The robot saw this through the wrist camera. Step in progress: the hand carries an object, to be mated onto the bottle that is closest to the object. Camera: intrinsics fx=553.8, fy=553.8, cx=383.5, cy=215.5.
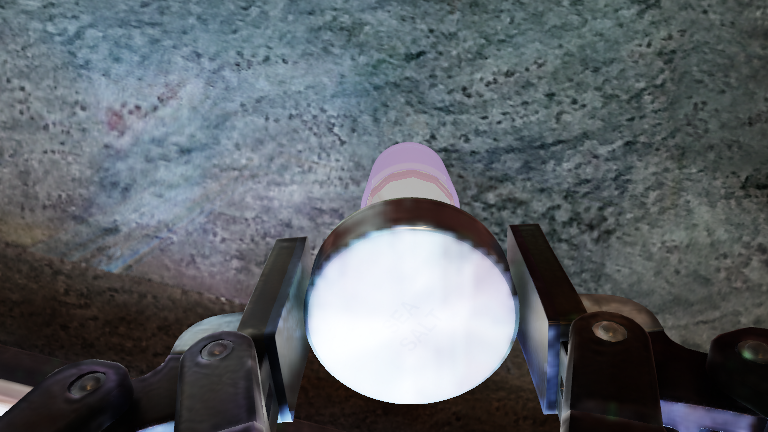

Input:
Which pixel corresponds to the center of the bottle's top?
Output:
(410, 221)
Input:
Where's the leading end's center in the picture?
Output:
(410, 287)
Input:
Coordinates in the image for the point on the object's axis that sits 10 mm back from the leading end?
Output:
(410, 312)
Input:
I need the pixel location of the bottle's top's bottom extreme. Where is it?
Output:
(410, 265)
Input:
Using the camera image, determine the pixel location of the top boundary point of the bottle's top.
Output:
(411, 174)
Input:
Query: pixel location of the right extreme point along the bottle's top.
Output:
(458, 221)
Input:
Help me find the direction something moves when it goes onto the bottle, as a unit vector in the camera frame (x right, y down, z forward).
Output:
[0.03, -0.25, 0.97]
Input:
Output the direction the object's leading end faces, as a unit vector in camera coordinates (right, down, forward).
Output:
[0.03, -0.42, 0.91]
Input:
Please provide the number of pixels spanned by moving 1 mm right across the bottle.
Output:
2.5
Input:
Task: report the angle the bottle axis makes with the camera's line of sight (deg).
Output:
15 deg
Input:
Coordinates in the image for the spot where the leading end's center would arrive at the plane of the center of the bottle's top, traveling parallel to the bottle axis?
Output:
(407, 193)
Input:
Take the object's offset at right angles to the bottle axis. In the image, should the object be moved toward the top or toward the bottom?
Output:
Bottom
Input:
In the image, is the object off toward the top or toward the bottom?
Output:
Top
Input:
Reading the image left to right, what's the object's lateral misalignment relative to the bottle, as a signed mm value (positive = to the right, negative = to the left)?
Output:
-1.5 mm
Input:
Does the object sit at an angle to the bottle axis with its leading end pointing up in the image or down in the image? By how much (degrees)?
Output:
Up, 10 deg
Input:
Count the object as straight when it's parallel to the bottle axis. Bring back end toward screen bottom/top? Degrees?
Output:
Toward screen top, 10°
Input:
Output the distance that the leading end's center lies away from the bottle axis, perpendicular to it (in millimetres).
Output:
11.5 mm
